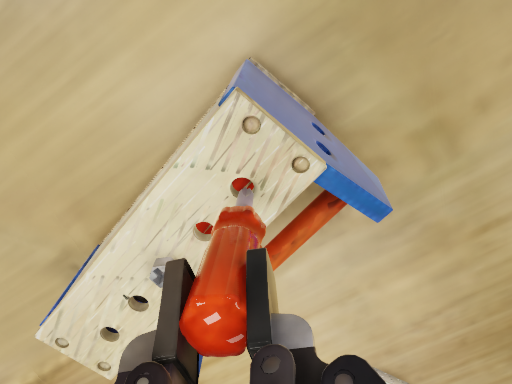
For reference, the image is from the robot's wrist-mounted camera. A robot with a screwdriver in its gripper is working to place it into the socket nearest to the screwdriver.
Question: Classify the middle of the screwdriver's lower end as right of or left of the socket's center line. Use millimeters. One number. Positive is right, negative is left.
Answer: +3
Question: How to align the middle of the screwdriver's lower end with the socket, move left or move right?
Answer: left
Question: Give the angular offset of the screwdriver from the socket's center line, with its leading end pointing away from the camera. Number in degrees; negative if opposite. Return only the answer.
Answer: +7
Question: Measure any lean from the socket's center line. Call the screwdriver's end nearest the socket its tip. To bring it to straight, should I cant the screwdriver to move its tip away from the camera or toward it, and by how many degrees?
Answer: Tip toward the camera, 7°
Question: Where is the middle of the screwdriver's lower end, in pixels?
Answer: (247, 190)
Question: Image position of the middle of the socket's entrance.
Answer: (242, 188)
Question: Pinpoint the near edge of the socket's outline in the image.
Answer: (244, 177)
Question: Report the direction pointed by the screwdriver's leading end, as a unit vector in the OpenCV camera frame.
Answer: [0.04, -0.32, 0.94]
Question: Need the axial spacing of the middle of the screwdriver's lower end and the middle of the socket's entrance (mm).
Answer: 2
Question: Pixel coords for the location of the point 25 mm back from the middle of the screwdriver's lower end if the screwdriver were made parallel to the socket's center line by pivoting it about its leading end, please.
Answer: (243, 210)
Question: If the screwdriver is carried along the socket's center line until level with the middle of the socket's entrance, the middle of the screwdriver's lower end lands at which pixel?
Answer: (247, 189)
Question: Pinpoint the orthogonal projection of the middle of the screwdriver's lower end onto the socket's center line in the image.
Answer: (241, 190)
